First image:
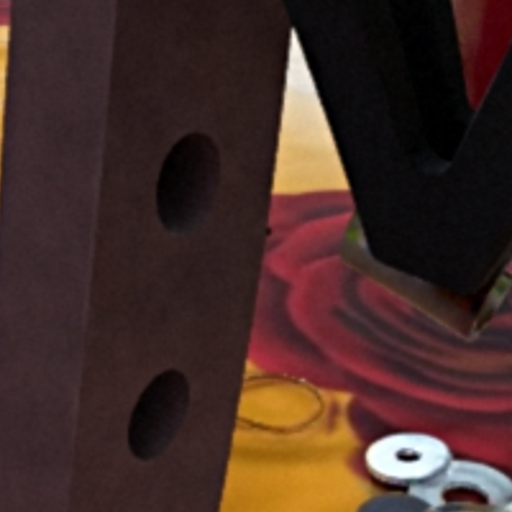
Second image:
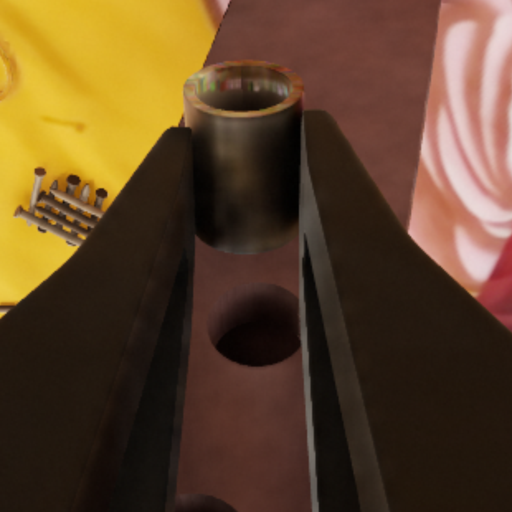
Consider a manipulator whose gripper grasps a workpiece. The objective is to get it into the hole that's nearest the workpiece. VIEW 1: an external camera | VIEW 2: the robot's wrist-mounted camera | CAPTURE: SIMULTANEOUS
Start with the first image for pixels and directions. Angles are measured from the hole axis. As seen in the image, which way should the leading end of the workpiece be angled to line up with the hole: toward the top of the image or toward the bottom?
bottom

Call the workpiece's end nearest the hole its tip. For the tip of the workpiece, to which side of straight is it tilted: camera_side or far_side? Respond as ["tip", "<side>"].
["tip", "camera_side"]

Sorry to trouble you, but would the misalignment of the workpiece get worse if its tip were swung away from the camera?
No

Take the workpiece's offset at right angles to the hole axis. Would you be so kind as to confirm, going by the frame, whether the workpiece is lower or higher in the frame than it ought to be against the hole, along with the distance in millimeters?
Higher, 2.6 mm

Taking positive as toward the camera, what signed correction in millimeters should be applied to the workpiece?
-0.7 mm

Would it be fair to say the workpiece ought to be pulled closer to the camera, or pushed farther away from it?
pushed
